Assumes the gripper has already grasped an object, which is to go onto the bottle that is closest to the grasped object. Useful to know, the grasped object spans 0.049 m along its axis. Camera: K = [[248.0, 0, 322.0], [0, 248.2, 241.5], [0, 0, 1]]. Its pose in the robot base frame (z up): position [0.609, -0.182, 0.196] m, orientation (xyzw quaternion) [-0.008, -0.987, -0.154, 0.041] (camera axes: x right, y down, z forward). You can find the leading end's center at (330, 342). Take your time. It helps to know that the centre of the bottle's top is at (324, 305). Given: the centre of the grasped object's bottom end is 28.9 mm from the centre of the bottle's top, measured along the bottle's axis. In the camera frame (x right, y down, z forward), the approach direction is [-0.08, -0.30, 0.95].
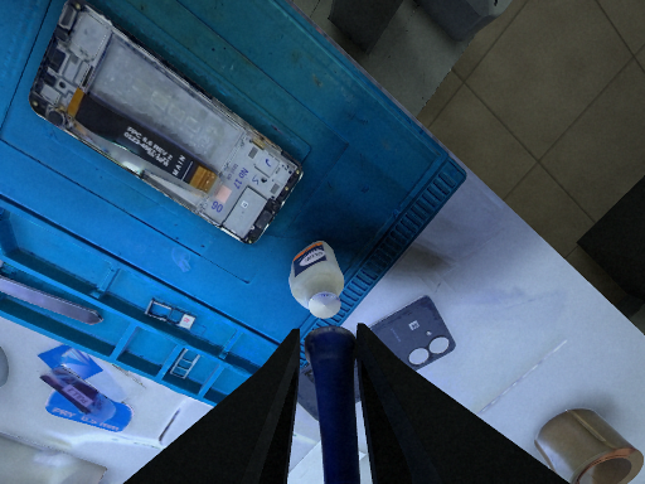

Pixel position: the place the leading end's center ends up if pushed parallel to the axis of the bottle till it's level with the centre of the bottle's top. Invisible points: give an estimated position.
(324, 305)

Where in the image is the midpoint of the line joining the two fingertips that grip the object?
(328, 337)

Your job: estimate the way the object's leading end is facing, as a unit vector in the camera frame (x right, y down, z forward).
[-0.05, -0.48, 0.88]

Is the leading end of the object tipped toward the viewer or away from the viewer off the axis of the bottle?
toward

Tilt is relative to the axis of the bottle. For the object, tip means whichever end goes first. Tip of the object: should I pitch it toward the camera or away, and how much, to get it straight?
Away, 10°

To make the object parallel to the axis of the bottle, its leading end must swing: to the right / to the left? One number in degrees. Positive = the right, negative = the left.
-3

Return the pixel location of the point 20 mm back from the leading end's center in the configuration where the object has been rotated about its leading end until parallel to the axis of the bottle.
(336, 380)

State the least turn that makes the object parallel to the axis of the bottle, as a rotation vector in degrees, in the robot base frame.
[11, -2, 0]

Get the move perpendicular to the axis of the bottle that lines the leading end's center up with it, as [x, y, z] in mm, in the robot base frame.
[-0.2, -0.1, 0.0]

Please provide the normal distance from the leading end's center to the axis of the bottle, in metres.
0.000 m
